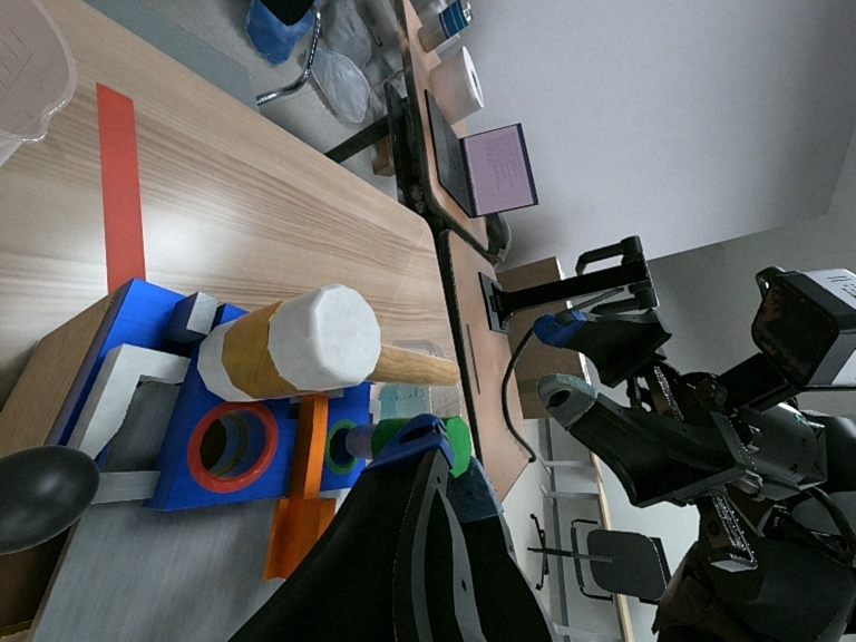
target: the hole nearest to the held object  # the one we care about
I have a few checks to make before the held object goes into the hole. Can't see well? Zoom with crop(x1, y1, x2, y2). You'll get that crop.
crop(300, 370, 420, 490)
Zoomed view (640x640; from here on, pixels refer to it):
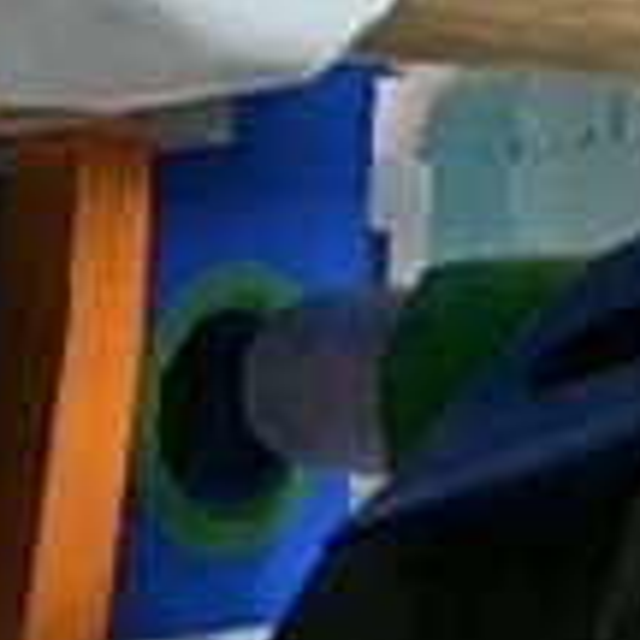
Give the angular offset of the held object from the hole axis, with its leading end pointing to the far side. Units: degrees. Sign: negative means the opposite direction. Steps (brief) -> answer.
If it were straight, the held object would be seen about 47° from end-on
It's seen about 40° from end-on
Its tail end leans 47 - 40 = 7° to the near side, so its leading end points to the far side
Answer: 7
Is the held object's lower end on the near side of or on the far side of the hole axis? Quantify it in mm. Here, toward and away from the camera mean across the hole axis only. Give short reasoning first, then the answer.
Leading end at (300, 375), hole at (236, 404)
Gap along the axis ≈ 5.5 mm
Pushed straight in, it lands at (259, 377)
Its miss has a component of 21.1 px to the far side
Scale that way ≈ 7.21 px/mm
Offset = 21.1 / 7.21 = 2.9 mm
Answer: 2.9 mm to the far side
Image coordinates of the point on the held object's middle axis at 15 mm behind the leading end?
(404, 380)
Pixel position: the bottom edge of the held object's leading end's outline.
(293, 458)
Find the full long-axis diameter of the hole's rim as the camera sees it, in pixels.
217
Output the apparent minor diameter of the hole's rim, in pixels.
143
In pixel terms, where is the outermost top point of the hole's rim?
(243, 298)
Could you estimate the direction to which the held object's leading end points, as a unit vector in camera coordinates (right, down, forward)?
[-0.79, 0.20, 0.58]
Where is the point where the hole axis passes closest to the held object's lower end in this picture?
(278, 403)
